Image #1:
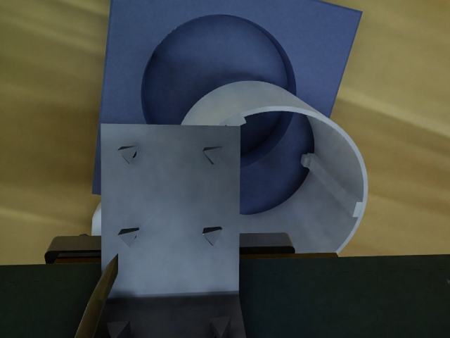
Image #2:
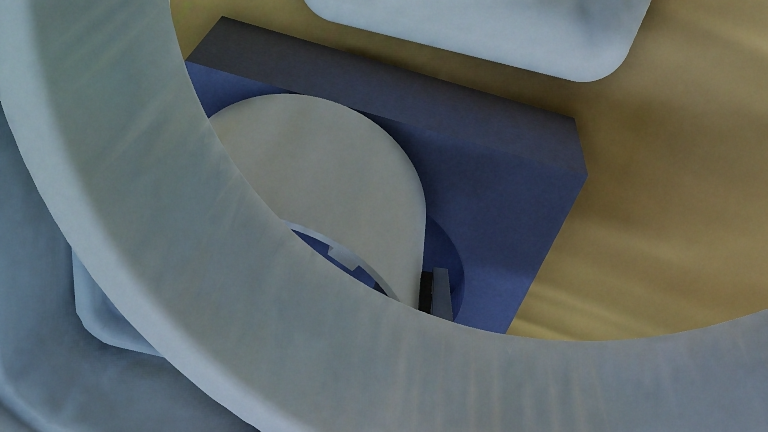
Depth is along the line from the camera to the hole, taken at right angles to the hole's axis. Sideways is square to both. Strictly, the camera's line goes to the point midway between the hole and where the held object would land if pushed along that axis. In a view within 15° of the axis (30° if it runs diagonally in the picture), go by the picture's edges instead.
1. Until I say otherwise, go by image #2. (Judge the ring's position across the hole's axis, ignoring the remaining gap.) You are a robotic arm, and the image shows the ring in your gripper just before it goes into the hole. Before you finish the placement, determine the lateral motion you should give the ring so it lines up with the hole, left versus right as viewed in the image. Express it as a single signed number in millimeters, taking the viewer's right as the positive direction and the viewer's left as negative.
+22 mm
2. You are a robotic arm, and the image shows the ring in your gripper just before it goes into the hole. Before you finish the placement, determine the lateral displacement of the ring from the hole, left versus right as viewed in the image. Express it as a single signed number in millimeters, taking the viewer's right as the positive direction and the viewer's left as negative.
-22 mm
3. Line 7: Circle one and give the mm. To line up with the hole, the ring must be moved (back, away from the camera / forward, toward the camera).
Back, away from the camera, 27 mm
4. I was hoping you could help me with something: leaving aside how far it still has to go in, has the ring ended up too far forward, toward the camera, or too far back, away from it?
forward
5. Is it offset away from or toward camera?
Toward
